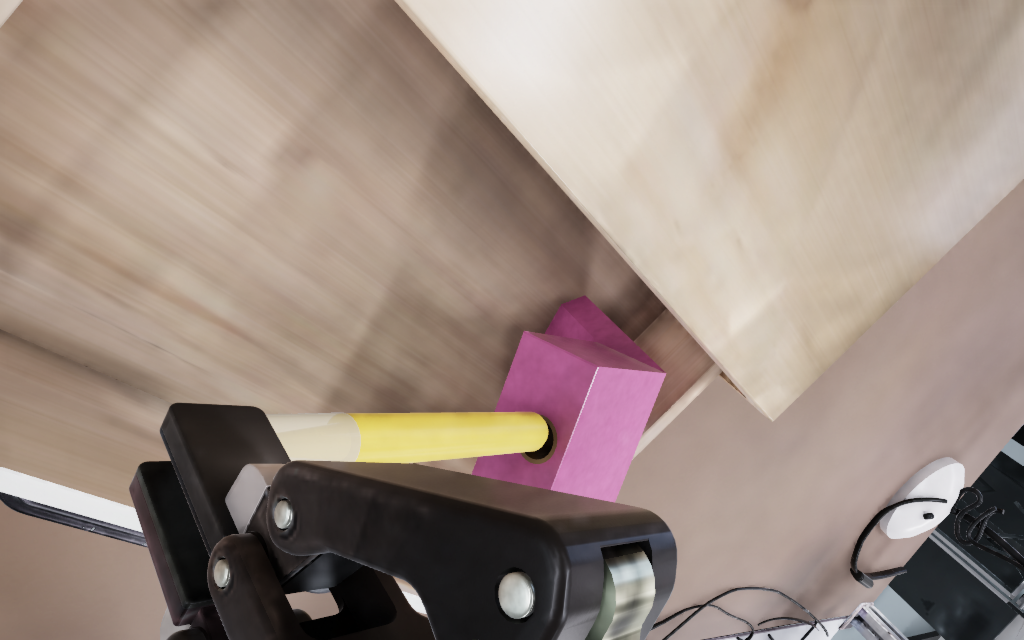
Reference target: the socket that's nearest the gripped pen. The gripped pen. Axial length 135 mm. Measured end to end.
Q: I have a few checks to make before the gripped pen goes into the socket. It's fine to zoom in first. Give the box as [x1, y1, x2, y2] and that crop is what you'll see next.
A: [450, 360, 610, 520]
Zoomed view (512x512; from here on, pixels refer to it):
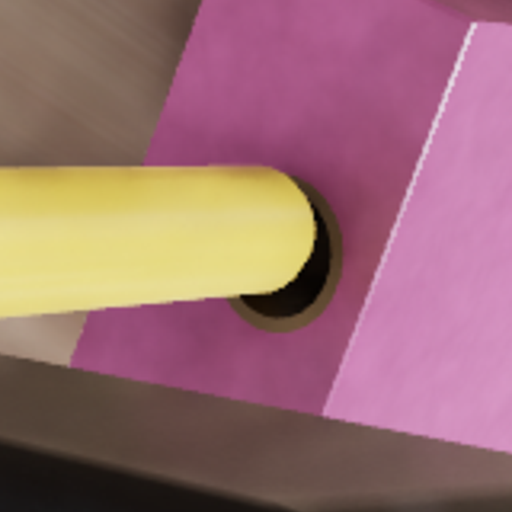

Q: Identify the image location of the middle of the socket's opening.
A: (276, 252)

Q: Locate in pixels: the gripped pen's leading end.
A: (273, 228)

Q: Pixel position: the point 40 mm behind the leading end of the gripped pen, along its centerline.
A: (61, 242)

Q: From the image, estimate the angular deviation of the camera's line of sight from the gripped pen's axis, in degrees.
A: 33°

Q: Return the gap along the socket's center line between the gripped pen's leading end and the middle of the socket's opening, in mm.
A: 3.9 mm

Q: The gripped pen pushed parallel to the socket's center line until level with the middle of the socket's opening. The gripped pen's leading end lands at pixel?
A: (291, 227)

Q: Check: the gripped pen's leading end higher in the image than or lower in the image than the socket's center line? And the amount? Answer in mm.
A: higher, 2.8 mm

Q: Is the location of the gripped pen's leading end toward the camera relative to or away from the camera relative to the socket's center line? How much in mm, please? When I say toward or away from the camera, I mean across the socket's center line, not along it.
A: toward, 2.4 mm

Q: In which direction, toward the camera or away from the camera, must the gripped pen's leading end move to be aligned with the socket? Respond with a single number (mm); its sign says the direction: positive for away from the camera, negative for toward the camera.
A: 2.4

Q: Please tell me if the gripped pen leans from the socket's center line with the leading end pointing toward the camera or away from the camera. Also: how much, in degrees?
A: away, 1°

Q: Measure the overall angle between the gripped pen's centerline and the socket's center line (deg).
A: 1°
